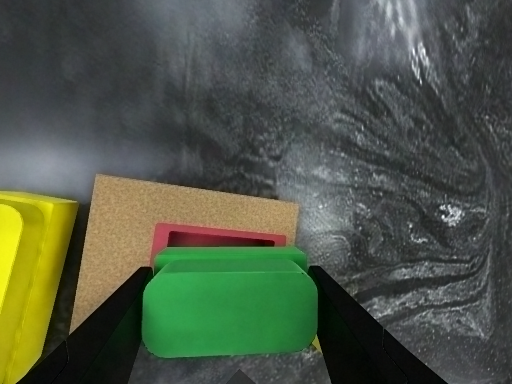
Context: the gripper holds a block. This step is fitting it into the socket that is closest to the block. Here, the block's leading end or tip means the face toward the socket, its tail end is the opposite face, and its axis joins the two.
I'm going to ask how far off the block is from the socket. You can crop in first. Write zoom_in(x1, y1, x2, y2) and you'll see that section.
zoom_in(110, 160, 330, 380)
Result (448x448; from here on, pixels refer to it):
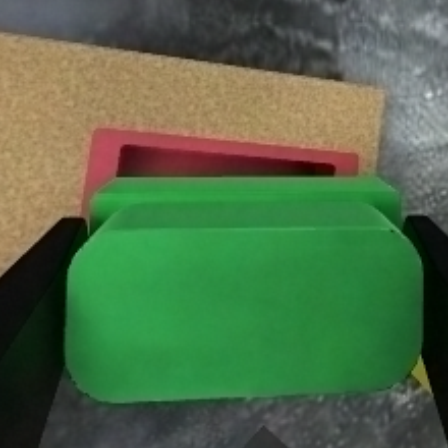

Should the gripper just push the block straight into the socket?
Not yet. Tilt the block's tail end 12° right, pivoting on its leading end. Twist it 7° clockwise, as seen from its tail end. Shift the block 1 mm right. Then push it straight in.

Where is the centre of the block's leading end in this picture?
(248, 243)

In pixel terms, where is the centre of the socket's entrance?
(227, 210)

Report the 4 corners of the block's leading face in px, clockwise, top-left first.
(112, 176), (380, 176), (378, 307), (108, 315)

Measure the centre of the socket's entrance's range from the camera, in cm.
16.5 cm

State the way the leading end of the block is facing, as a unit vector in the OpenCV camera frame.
[-0.10, 0.03, 0.99]

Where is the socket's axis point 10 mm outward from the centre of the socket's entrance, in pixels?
(234, 219)

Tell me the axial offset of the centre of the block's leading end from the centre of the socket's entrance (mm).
32

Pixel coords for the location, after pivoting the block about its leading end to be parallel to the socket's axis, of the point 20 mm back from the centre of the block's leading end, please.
(270, 274)

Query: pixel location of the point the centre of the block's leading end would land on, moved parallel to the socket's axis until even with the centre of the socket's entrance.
(224, 210)

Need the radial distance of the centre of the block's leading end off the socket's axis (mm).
1
